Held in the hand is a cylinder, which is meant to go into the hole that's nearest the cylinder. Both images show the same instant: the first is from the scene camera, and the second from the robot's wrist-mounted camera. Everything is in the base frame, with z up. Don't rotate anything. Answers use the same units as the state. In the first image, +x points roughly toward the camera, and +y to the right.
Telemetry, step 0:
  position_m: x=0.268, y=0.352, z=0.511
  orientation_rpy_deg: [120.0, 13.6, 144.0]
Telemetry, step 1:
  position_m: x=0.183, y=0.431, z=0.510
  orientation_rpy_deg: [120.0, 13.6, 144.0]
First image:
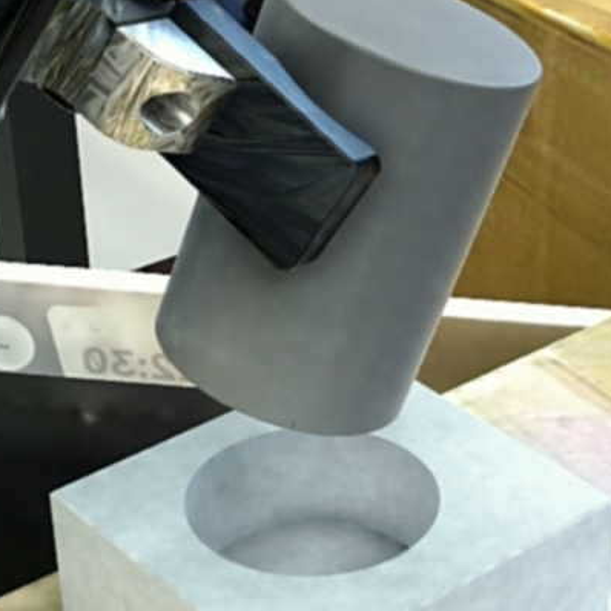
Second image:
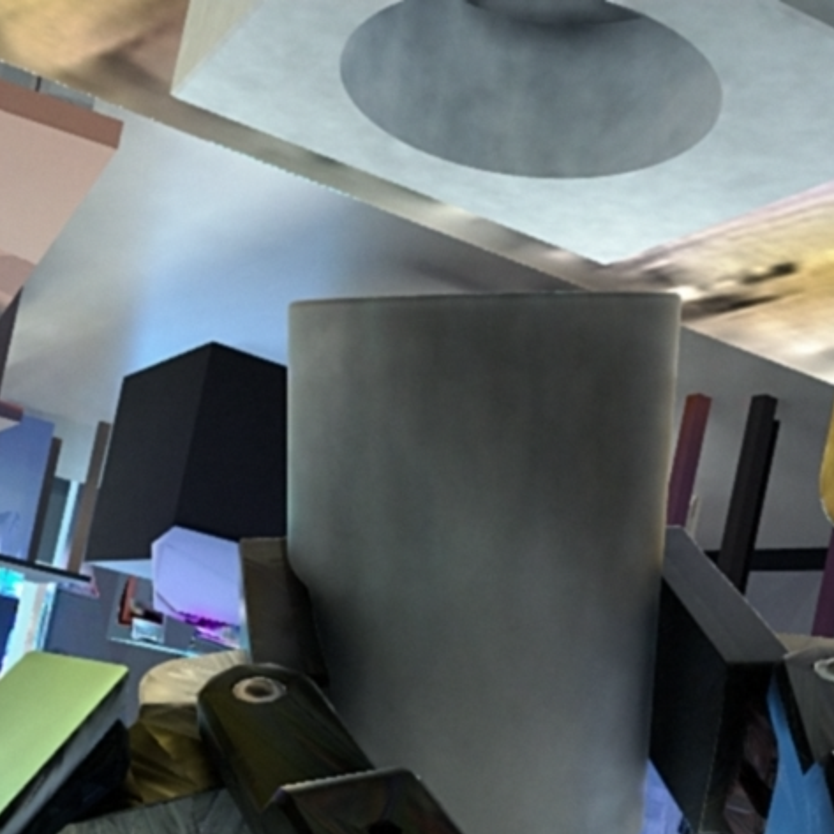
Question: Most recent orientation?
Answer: [120.0, 13.6, 144.0]

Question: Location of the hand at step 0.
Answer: x=0.268, y=0.352, z=0.511
